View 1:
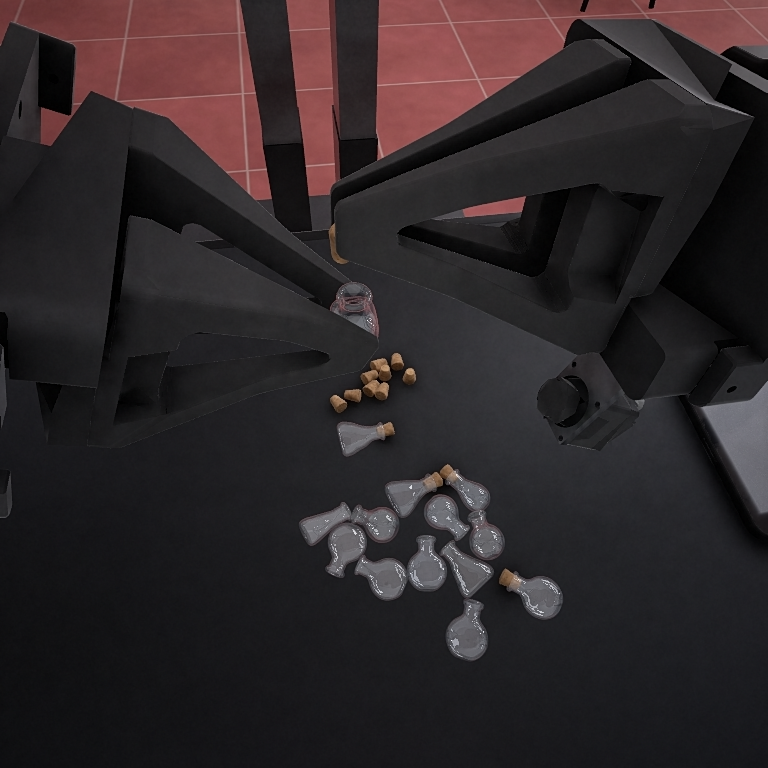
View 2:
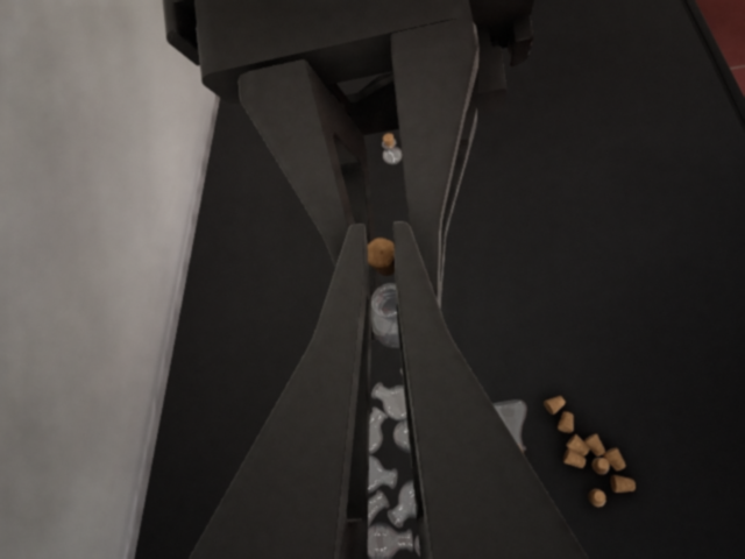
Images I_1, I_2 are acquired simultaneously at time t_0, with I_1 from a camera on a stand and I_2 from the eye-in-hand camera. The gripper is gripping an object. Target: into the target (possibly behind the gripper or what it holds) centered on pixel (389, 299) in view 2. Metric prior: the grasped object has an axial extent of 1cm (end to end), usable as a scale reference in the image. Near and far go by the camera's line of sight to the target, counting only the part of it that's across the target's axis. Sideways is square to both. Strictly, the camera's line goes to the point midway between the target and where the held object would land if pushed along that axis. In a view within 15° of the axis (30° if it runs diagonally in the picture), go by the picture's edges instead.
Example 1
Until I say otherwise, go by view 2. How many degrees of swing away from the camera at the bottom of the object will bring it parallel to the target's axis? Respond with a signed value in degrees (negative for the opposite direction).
-7
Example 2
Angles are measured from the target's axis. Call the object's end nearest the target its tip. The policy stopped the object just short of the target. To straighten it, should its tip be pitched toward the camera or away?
Its tip should be pitched toward the camera.
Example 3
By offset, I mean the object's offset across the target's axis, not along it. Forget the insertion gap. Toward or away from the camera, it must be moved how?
Toward the camera
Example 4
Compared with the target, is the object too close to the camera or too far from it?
Too far
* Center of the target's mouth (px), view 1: (354, 294)
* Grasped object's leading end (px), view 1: (341, 258)
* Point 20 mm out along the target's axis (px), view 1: (353, 242)
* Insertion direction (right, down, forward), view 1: [-0.03, 0.53, 0.85]
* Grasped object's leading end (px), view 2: (387, 267)
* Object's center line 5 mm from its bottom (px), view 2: (383, 259)
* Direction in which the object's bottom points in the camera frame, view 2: [0.23, 0.32, 0.92]
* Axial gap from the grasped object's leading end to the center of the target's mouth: 13 mm
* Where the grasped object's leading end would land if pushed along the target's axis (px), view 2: (397, 288)
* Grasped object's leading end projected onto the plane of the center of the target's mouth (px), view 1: (342, 289)
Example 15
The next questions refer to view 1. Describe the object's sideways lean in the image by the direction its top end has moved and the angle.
Right, 8°
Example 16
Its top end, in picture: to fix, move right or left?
left
